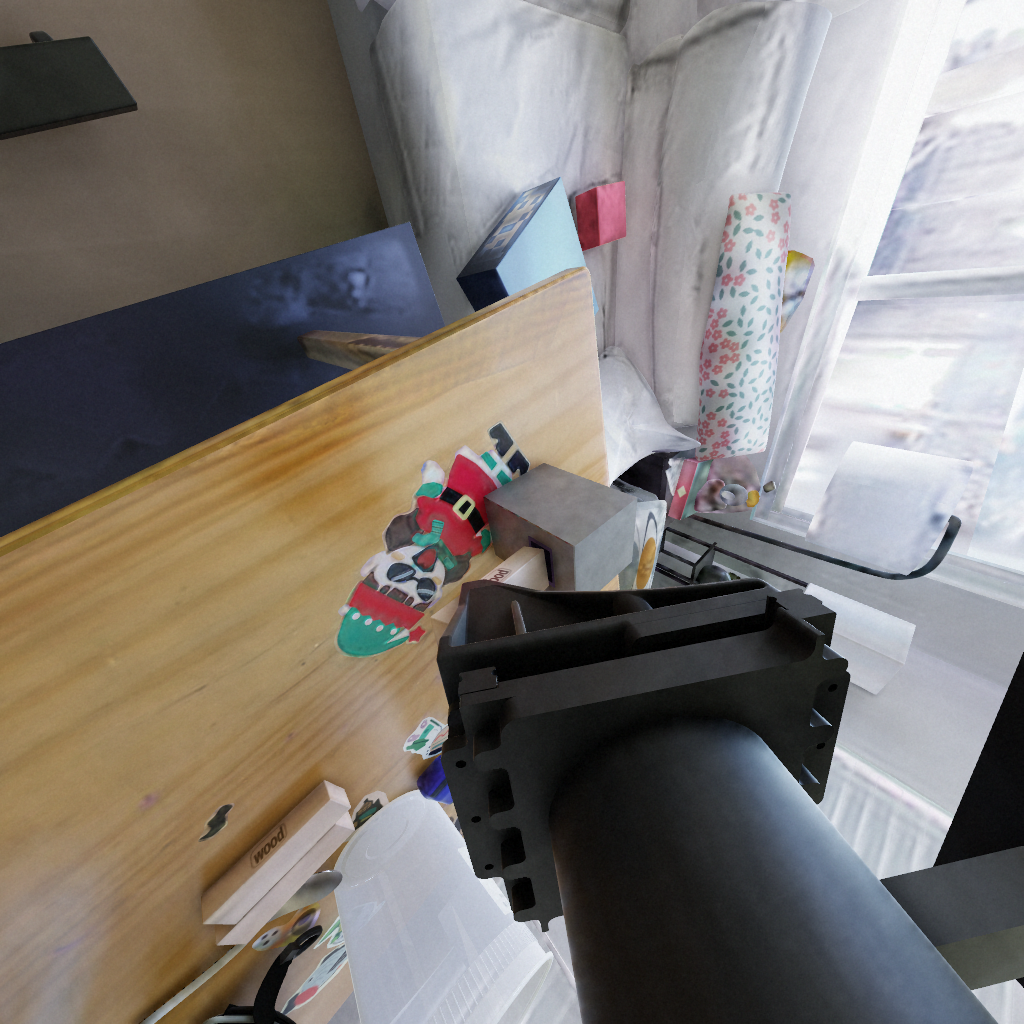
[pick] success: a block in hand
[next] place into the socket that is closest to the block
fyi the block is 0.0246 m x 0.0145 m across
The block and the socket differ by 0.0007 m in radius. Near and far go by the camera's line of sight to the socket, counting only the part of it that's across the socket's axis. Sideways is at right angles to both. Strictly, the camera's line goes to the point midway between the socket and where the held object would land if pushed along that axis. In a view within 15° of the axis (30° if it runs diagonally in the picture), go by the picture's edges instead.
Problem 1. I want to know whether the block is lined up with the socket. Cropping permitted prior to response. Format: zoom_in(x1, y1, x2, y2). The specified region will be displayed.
zoom_in(490, 520, 590, 620)
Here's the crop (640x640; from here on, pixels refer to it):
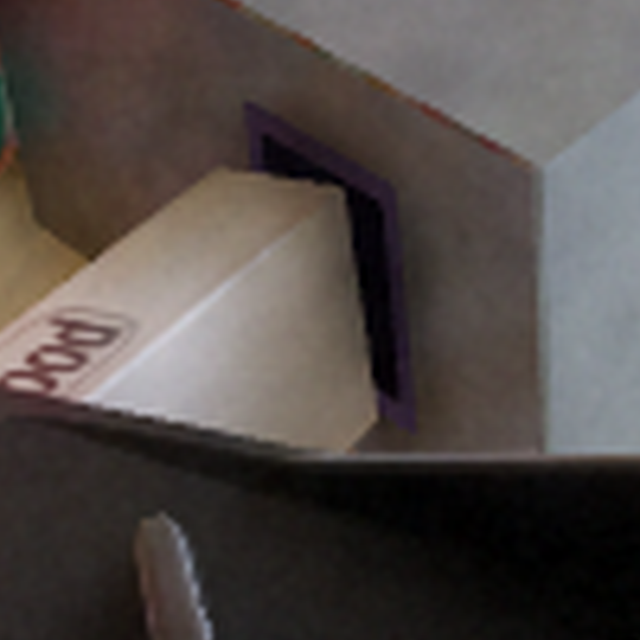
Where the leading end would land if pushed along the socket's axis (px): [338, 262]
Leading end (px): [298, 292]
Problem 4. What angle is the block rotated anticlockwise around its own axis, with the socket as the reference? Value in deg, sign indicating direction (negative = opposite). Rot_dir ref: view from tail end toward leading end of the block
+12.3
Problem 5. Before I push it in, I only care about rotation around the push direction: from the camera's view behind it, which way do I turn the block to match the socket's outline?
Clockwise
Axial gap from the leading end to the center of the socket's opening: 0.005 m
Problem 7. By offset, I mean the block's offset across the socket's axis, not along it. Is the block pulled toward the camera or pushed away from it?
pulled
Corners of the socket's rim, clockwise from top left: [259, 130], [382, 203], [401, 405], [285, 327]
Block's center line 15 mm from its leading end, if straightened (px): [180, 381]
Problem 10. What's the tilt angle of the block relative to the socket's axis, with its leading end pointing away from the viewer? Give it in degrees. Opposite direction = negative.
+17.9
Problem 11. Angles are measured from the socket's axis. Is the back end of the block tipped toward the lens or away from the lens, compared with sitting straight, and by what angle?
Toward the lens, 17.9°
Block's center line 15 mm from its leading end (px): [209, 370]
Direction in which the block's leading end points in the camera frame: [0.58, -0.35, 0.73]
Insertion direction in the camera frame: [0.74, -0.46, 0.49]
